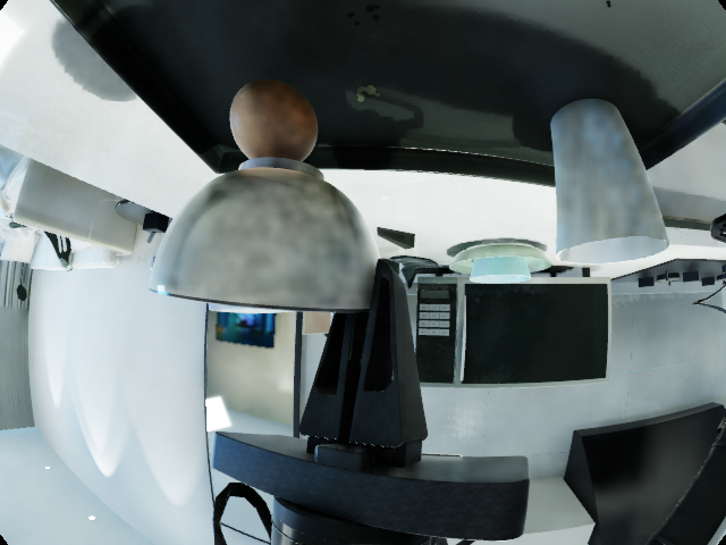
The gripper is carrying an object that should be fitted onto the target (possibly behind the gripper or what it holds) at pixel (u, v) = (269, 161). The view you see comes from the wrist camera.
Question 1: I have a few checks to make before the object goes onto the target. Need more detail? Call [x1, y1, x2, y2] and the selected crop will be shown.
[180, 150, 380, 350]
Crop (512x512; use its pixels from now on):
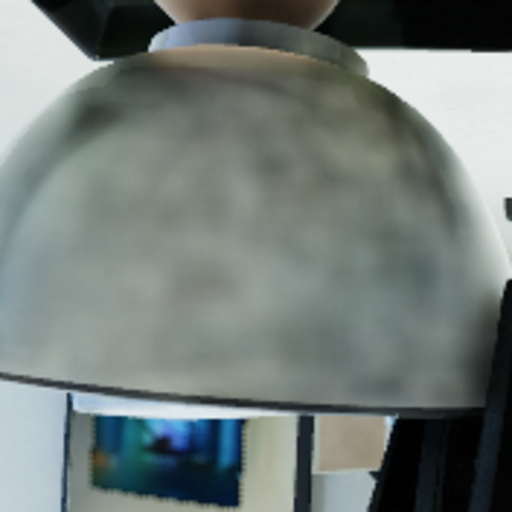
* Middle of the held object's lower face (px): (259, 62)
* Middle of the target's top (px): (229, 31)
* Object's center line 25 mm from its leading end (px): (242, 182)
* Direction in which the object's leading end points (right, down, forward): [0.08, -1.00, 0.05]
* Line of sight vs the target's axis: 62°
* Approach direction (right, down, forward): [0.04, -0.99, 0.15]
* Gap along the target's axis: 3 mm
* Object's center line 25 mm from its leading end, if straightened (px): (243, 179)
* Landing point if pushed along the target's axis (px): (260, 50)

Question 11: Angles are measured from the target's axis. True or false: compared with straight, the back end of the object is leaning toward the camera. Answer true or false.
false

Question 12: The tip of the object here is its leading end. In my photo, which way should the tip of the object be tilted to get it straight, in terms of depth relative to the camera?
Away from the camera

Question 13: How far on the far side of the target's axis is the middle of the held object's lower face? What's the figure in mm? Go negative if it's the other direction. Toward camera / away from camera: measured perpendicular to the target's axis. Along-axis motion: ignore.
+7

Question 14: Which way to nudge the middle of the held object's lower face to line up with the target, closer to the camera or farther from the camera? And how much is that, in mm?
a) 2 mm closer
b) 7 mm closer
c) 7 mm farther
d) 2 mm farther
b
